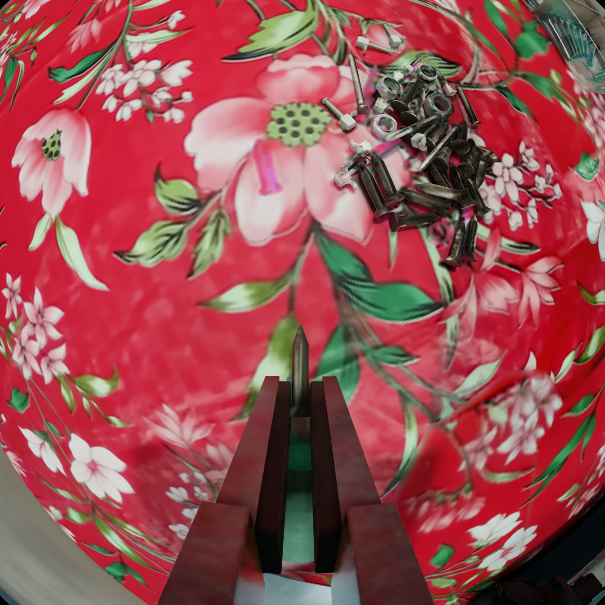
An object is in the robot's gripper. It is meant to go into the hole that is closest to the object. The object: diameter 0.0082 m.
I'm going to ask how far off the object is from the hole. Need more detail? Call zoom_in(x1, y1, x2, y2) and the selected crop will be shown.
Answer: zoom_in(170, 300, 380, 510)
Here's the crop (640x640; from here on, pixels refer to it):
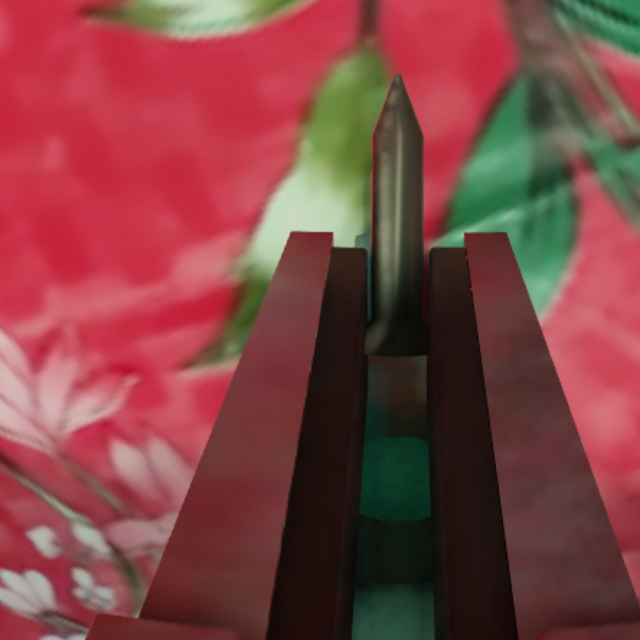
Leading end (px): [397, 349]
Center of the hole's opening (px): [397, 476]
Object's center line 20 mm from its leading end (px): [397, 121]
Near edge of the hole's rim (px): [397, 521]
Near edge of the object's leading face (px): [397, 356]
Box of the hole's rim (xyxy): [325, 437, 469, 520]
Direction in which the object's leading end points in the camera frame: [0.00, 0.97, -0.22]
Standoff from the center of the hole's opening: 7 mm
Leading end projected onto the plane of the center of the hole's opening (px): [396, 414]
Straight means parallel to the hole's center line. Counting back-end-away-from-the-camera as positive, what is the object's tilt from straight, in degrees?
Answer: 21 degrees
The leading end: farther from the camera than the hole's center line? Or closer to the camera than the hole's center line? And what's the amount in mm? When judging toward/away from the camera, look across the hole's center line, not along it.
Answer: Farther, 9 mm
